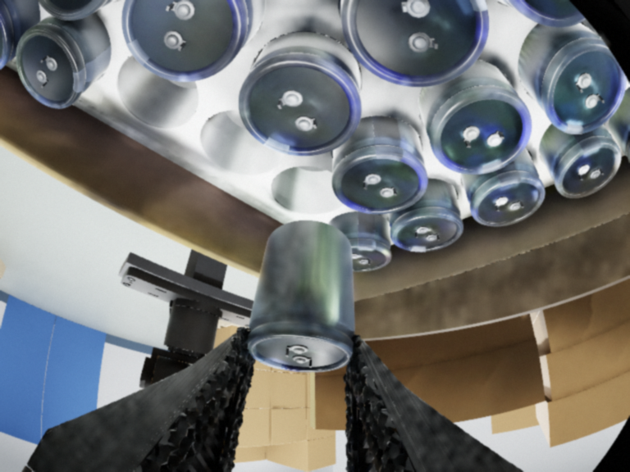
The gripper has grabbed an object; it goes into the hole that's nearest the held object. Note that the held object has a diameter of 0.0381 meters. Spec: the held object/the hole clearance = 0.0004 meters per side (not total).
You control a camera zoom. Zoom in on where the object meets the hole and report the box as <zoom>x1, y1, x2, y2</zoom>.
<zoom>140, 140, 470, 470</zoom>
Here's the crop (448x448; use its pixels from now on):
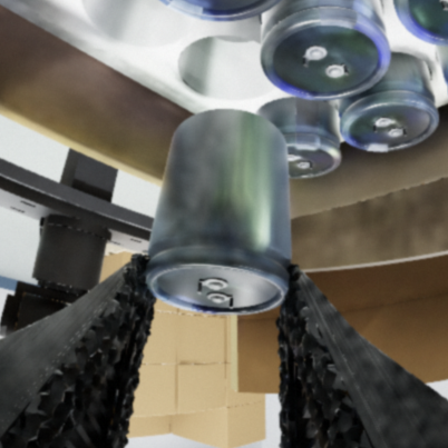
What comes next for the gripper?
Swing the object's rear end 15° away from the camera, pivoting on its leading end. Move the object 3.2 mm left and 2.0 mm away from the camera. Then slide it straight in.
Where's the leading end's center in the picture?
x=229, y=149
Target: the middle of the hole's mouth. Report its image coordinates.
x=228, y=71
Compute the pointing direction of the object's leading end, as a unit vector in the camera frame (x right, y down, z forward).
[0.05, -0.71, 0.71]
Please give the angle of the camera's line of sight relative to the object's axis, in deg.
48
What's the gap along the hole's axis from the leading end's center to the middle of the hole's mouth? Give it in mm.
33.9 mm
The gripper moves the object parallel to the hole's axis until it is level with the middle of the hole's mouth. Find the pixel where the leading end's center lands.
x=237, y=69
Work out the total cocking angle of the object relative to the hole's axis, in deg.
15
